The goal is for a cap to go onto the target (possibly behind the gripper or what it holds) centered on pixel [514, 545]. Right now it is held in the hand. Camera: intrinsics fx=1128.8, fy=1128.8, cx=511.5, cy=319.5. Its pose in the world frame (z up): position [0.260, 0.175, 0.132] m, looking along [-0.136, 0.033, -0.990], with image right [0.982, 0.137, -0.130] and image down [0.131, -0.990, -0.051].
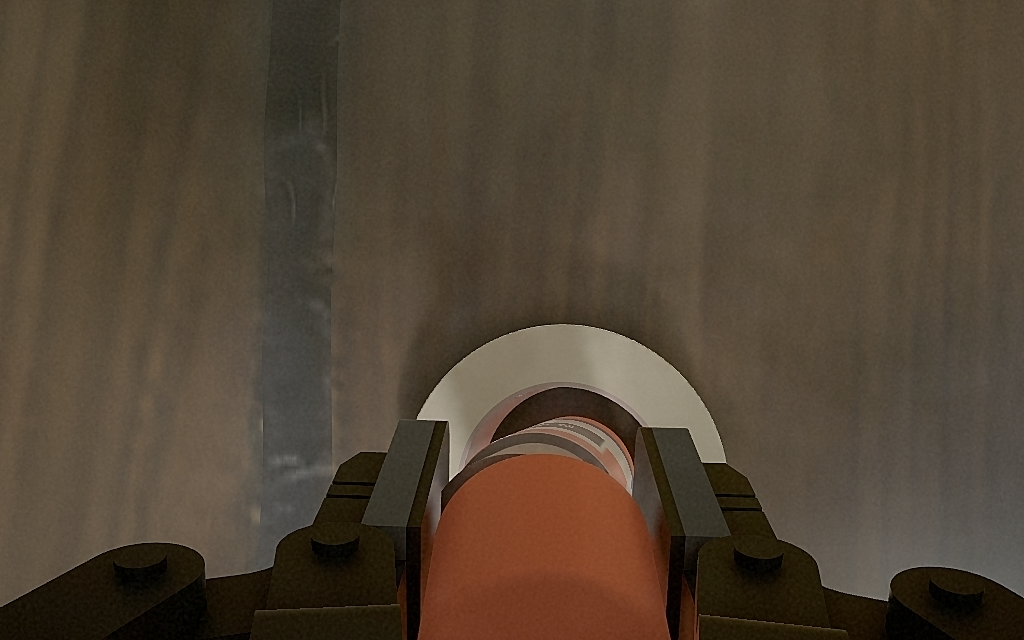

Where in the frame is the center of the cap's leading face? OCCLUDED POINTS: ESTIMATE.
(542, 554)
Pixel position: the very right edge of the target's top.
(607, 547)
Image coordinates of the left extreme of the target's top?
(423, 543)
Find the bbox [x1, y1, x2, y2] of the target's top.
[423, 452, 606, 638]
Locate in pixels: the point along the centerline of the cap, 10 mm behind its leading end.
(542, 595)
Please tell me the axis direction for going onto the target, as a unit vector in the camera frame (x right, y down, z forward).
[0.13, 0.05, 0.99]
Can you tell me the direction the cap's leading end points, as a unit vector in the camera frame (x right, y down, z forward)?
[0.02, -0.27, 0.96]
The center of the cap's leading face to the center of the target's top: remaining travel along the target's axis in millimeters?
Hard to tell when looking along the axis: roughly 0 to 8 mm. A side view would help.
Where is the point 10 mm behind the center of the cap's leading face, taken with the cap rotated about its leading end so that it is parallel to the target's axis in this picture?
(533, 567)
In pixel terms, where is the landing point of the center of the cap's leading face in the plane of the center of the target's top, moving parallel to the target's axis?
(547, 546)
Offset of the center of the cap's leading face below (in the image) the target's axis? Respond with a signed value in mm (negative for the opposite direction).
0.1
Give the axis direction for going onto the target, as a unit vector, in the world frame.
[0.00, 0.00, -1.00]
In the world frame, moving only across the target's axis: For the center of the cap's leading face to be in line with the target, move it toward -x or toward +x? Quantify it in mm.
4.2 mm -x
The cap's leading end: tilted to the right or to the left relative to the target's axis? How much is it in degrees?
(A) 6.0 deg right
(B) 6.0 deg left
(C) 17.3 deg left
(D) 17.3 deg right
B
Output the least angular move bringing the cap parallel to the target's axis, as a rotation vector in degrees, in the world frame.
[-18, -9, 0]
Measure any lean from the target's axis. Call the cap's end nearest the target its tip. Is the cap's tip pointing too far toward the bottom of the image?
No
